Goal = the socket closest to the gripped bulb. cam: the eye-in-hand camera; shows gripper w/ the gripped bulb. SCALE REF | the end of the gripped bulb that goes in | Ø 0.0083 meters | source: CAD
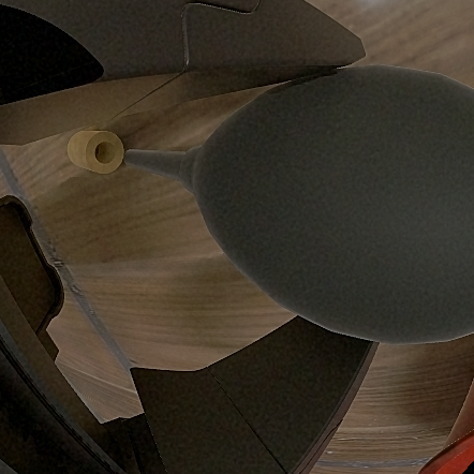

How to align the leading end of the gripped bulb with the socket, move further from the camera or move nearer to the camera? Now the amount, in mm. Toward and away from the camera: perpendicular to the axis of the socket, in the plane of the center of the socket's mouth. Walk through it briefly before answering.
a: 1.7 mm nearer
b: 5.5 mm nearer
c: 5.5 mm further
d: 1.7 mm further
Leading end at (129, 157), socket at (105, 152)
Gap along the axis ≈ 11.6 mm
Pushed straight in, it lands at (116, 155)
Its miss has a component of 11.5 px further from the camera
Scale that way ≈ 2.11 px/mm
Offset = 11.5 / 2.11 = 5.5 mm
Final answer: b
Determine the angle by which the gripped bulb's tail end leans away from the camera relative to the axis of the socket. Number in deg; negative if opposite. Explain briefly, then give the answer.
If it were straight, the gripped bulb would be seen about 29° from end-on
It's seen about 33° from end-on
Its tail end leans 33 - 29 = 4° further from the camera, so its leading end points nearer to the camera
Final answer: 4
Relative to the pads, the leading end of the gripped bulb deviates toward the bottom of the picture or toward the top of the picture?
up
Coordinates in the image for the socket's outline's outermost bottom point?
(103, 163)
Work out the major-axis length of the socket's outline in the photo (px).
22
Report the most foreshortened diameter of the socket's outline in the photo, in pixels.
20
